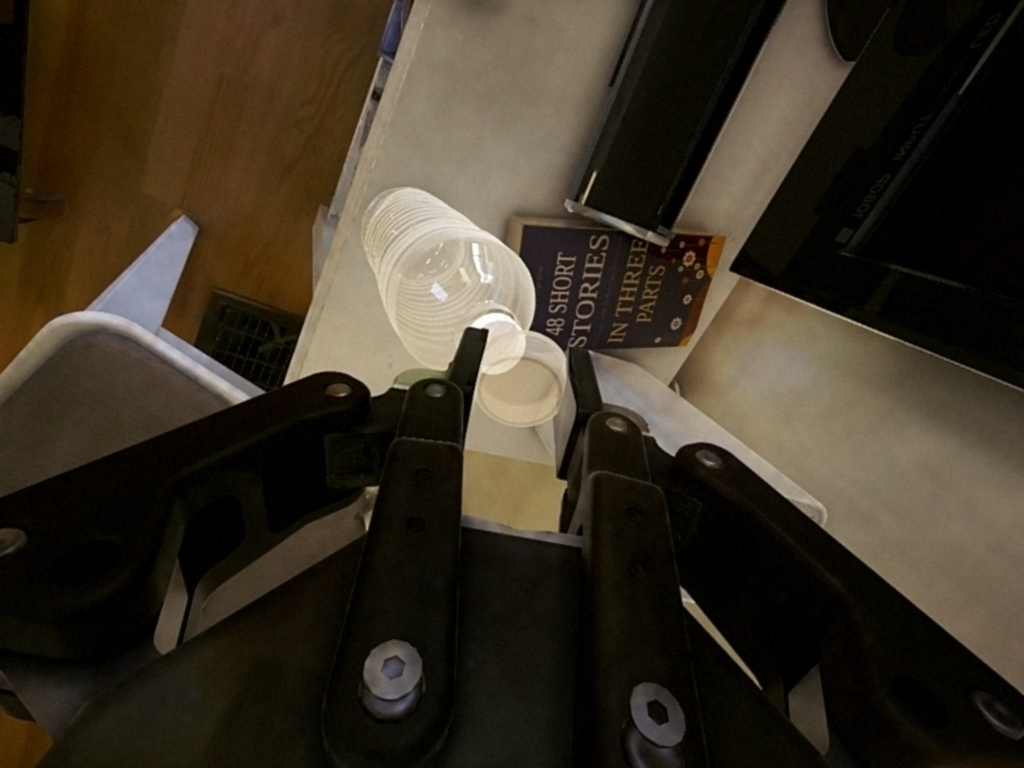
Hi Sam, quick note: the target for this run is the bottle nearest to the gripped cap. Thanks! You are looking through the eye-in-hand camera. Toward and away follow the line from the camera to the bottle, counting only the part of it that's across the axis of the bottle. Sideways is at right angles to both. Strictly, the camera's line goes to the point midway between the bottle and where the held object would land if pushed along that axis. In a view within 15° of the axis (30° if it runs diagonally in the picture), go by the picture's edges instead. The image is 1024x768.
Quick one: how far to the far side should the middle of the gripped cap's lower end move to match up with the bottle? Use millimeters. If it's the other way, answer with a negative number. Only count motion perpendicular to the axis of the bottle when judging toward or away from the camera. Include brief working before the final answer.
Leading end at [521, 370], bottle at [498, 348]
Gap along the axis ≈ 28.2 mm
Pushed straight on, it lands at [491, 333]
Its miss has a component of 15.7 px to the near side
Scale that way ≈ 2.4 px/mm
Offset = 15.7 / 2.4 = 6.5 mm
So: +6.5
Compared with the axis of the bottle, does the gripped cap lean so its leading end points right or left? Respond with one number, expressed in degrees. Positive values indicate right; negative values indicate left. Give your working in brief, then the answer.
Leading end at [521, 370]
10 mm back along its center line: [519, 389]
If it were straight, that would be at [534, 386]
The difference has a component of 13.5 px left
At about 3.52 px/mm, that's 13.5 / 3.52 = 3.8 mm
Its rear end leans asin(3.8 / 10) = 22° that way, so its leading end points right
So: +22
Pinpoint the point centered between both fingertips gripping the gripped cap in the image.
[521, 367]
